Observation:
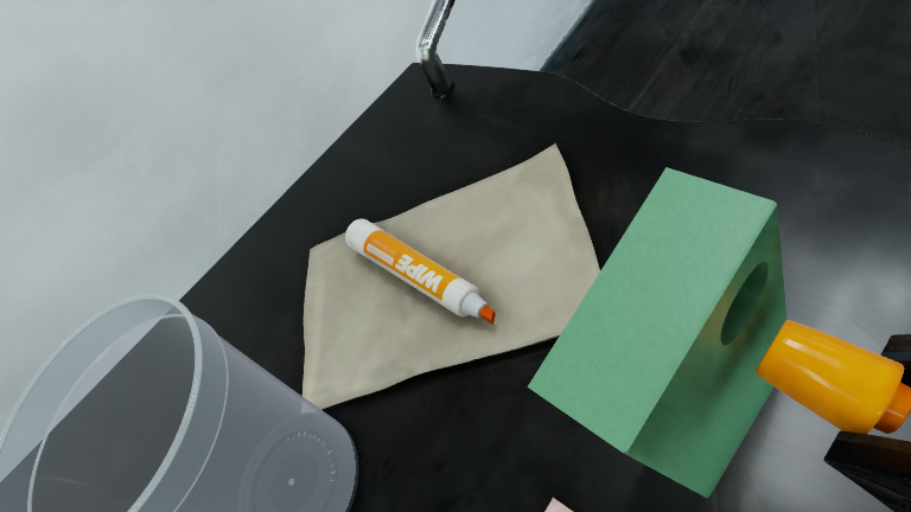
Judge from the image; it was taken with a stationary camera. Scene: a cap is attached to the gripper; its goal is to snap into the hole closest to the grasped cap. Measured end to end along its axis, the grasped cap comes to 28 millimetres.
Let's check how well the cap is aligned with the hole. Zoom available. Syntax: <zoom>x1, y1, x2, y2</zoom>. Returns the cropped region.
<zoom>571, 172, 911, 512</zoom>
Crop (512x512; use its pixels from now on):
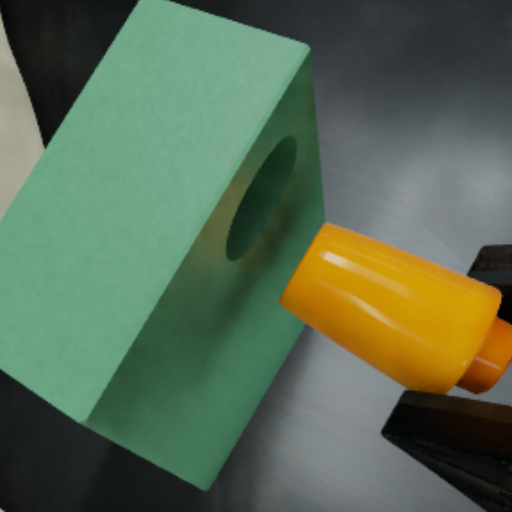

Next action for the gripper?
Swing the cap's tail end 2.5° toward the top of the picture and 7.8° to the near side, pivoting on its leading end. Move the cap 6.3 mm toward the top of the picture and 11.9 mm to the near side. Then guide it straight in.
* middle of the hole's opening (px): (262, 199)
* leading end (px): (300, 262)
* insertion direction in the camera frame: [-0.68, -0.38, 0.62]
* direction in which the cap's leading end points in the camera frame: [-0.74, -0.44, 0.50]
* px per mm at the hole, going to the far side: 1.6
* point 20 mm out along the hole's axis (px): (409, 263)
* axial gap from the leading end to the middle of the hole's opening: 6.5 mm
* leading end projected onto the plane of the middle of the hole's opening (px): (259, 243)
